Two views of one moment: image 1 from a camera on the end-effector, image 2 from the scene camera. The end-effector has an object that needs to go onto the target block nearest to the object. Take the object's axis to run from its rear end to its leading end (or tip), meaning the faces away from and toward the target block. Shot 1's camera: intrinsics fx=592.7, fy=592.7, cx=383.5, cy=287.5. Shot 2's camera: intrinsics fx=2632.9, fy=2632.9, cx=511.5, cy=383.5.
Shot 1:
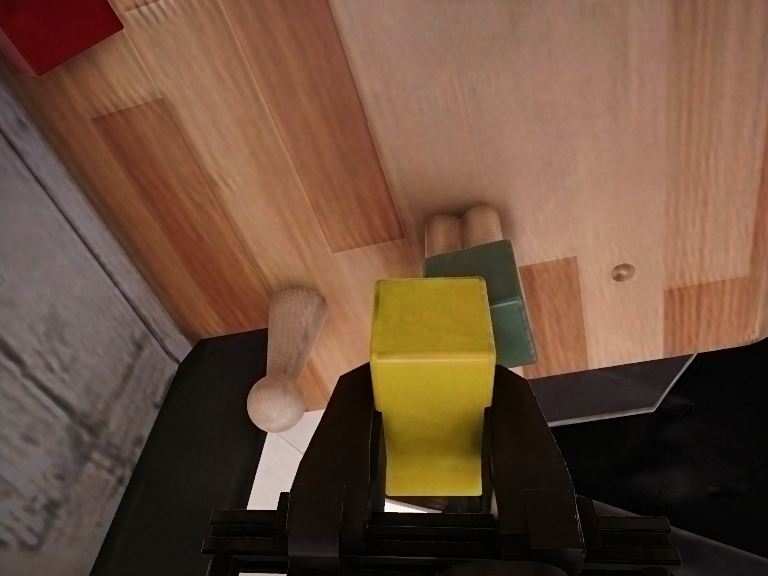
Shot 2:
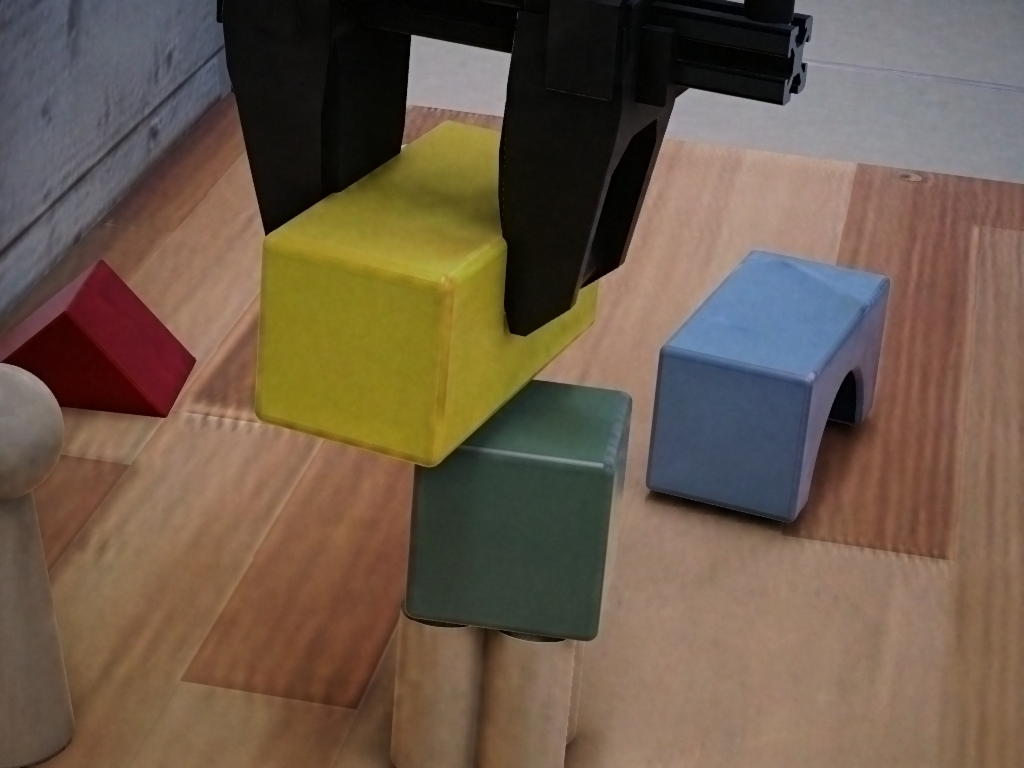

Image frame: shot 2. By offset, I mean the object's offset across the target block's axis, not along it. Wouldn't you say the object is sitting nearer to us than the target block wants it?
No
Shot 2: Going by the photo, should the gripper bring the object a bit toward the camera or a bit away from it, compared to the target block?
A bit toward the camera, 4.8 mm.
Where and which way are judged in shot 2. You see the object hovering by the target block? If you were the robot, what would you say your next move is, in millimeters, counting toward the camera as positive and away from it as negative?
+4.8 mm
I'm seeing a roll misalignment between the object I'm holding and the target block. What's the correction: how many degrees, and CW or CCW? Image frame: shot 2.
15° CCW
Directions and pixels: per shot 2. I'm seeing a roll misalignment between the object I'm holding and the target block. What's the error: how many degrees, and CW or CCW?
15° CW
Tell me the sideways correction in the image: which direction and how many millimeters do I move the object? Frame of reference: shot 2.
Right, 14.5 mm
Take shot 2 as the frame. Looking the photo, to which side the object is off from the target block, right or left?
Left
